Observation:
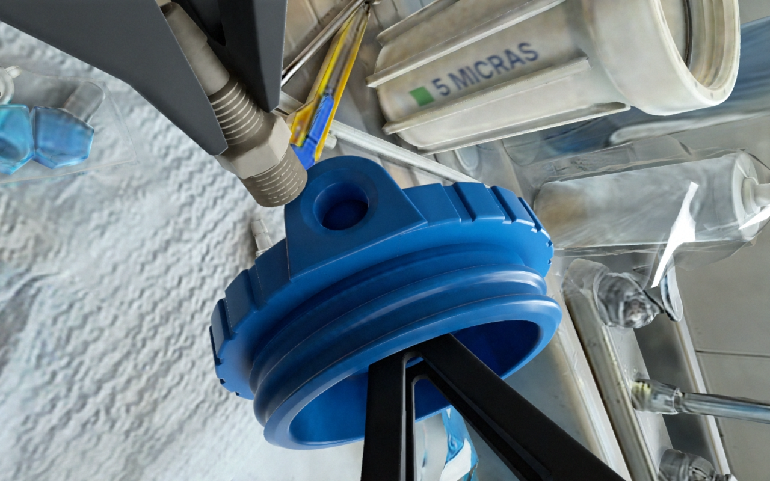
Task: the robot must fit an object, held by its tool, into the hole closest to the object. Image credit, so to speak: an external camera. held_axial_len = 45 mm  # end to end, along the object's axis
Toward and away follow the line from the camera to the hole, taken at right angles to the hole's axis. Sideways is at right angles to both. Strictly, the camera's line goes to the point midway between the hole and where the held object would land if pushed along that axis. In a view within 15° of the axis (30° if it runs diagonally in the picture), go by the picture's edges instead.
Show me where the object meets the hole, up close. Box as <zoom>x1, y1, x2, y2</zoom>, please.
<zoom>40, 0, 410, 370</zoom>
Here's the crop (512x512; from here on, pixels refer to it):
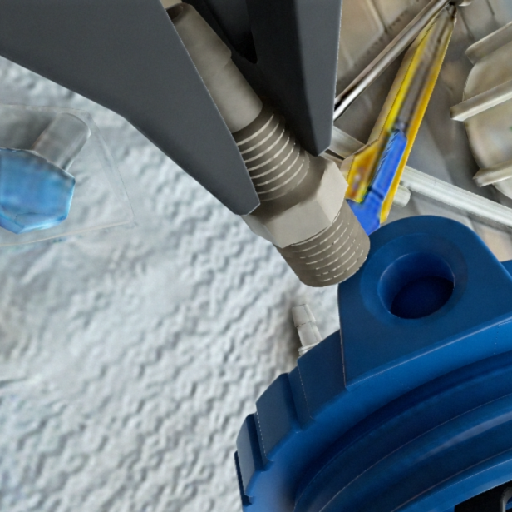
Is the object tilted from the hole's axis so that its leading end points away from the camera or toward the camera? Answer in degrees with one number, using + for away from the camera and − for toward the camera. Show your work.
If it were straight, the object would be seen about 39° from end-on
It's seen about 53° from end-on
Its tail end leans 53 - 39 = 14° away from the camera, so its leading end points toward the camera
Final answer: -14
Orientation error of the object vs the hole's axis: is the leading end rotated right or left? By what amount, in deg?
Right, 4°
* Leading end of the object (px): (334, 259)
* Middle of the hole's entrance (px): (413, 278)
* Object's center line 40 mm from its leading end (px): (190, 47)
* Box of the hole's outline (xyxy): [366, 237, 461, 322]
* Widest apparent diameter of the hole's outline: 99 px
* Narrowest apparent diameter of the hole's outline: 81 px
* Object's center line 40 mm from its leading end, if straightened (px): (224, 74)
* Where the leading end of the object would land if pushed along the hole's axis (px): (350, 284)
